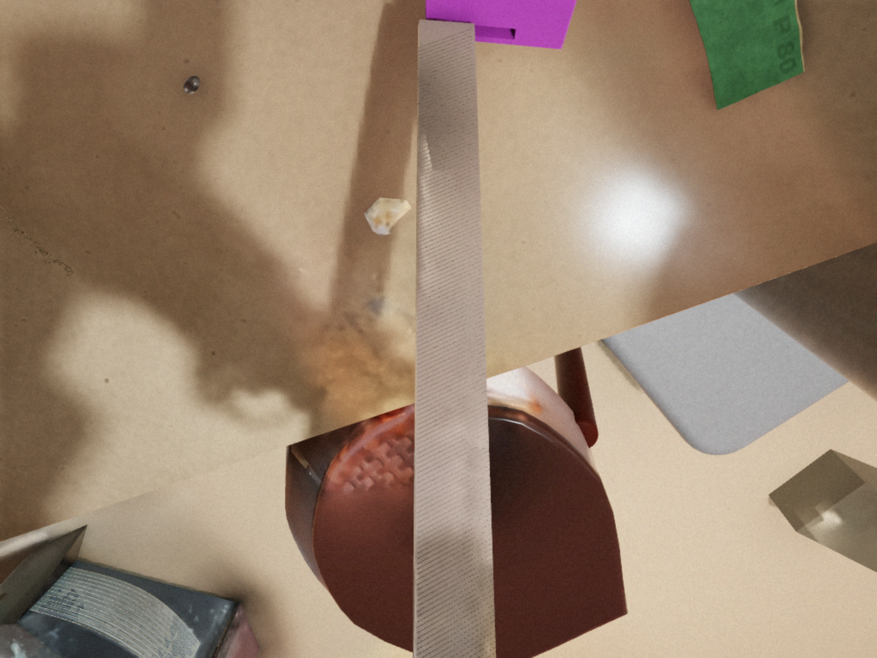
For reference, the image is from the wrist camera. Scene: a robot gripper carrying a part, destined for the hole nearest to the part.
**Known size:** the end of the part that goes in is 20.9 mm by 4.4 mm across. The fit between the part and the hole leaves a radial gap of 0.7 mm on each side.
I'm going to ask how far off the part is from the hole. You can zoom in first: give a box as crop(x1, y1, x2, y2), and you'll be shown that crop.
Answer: crop(300, 0, 540, 240)
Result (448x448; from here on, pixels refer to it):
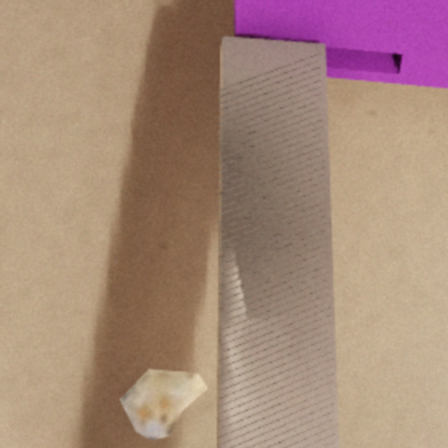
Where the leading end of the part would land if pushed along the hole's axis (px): (274, 31)
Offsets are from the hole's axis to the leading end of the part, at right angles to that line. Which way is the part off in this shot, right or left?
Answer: It's off to the left.
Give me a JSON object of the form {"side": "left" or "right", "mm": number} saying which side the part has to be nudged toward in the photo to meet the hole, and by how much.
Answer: {"side": "right", "mm": 14}
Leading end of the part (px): (272, 43)
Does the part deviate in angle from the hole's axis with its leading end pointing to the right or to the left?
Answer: Left
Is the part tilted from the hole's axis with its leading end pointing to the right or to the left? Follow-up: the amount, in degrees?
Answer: 5 degrees left
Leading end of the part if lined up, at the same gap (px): (342, 71)
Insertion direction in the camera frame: [0.10, -0.97, 0.22]
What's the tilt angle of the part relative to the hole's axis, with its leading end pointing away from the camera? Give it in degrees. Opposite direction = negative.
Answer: -1
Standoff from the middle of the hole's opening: 3 mm
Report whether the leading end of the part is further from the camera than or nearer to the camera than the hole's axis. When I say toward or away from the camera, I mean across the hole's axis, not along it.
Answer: Nearer
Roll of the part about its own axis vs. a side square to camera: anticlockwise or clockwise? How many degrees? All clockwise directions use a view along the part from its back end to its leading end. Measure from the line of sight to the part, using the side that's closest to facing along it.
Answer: 11 degrees clockwise
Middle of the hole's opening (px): (344, 58)
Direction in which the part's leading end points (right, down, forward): [0.00, -0.98, 0.20]
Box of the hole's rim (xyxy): [287, 43, 402, 73]
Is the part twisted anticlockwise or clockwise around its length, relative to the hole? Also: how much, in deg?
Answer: 10 degrees clockwise
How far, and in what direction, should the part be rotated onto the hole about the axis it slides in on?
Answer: 10 degrees counterclockwise
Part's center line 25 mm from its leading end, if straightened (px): (260, 160)
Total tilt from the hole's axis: 6 degrees
